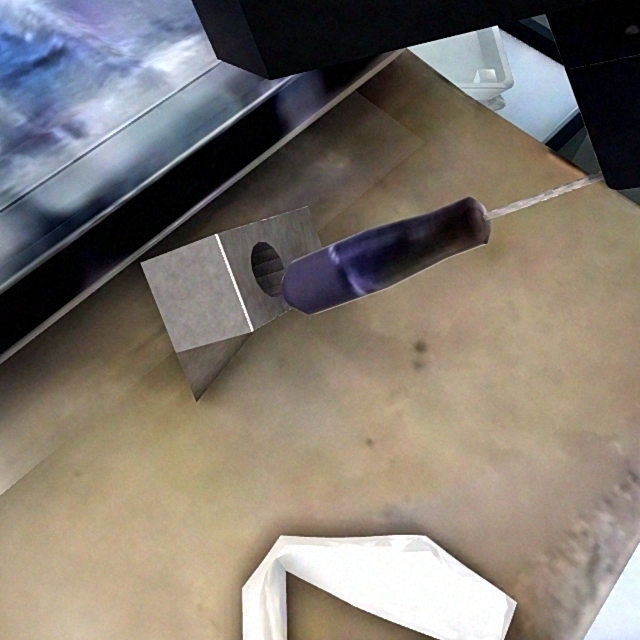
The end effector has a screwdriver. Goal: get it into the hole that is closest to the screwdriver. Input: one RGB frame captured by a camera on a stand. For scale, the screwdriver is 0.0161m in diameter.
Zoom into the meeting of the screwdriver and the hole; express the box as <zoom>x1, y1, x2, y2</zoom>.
<zoom>220, 210, 500, 490</zoom>
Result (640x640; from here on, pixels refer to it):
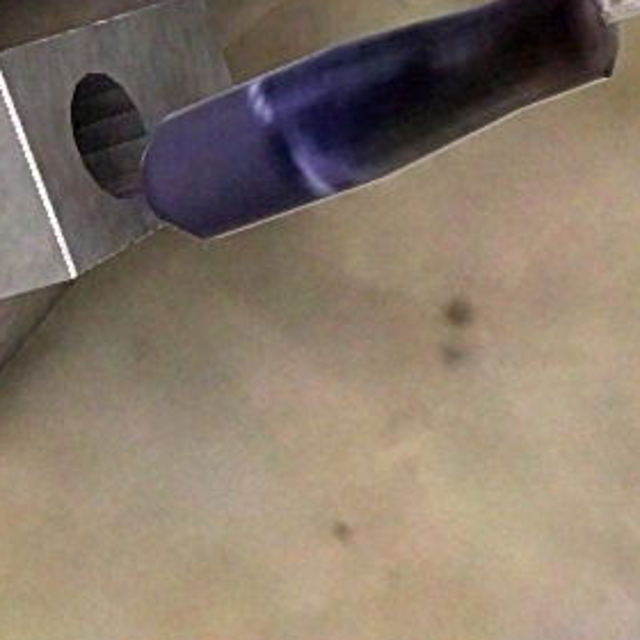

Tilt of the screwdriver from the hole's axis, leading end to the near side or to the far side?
far side

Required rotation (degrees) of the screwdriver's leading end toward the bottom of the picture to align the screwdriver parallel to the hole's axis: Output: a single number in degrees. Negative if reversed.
-3

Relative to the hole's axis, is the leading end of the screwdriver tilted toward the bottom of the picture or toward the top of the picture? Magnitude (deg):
3° down

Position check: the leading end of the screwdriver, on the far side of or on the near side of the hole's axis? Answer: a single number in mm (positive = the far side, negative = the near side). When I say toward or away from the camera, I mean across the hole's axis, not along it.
-3

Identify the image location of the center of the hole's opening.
(111, 135)

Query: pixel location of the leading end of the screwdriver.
(163, 188)

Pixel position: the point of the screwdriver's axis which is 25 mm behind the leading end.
(335, 122)

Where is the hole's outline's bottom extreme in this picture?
(131, 199)

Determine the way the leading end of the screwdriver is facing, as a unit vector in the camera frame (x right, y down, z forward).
[-0.80, 0.27, 0.53]

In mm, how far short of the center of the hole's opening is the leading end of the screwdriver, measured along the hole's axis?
7 mm

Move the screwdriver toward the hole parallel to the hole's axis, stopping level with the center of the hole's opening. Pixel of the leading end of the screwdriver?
(120, 201)
